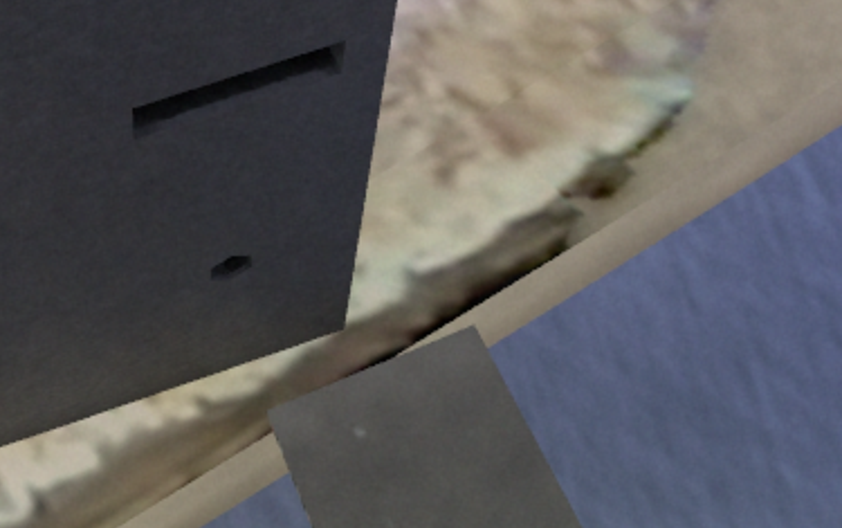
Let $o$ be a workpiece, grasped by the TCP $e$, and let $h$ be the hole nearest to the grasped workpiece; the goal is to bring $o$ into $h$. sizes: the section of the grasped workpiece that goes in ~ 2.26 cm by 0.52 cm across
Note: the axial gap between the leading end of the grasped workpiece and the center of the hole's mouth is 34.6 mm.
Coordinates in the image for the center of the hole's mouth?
[239, 90]

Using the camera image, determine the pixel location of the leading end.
[371, 375]

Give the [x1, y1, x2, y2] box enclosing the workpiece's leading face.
[266, 323, 474, 426]

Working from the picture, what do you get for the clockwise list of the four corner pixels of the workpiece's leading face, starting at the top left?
[266, 410], [474, 323], [473, 341], [270, 426]

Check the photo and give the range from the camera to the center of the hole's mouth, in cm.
21.0 cm

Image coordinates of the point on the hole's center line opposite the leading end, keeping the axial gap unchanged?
[370, 375]

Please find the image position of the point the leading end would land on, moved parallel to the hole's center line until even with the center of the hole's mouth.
[239, 90]

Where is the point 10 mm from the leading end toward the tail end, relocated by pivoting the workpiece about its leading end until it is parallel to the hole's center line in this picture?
[413, 468]

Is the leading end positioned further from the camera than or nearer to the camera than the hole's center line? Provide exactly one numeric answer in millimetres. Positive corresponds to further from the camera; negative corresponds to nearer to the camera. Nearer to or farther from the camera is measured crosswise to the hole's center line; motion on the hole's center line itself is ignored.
0

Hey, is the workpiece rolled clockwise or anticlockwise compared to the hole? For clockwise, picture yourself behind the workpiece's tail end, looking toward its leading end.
anticlockwise

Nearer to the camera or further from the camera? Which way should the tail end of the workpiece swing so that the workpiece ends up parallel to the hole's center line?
nearer
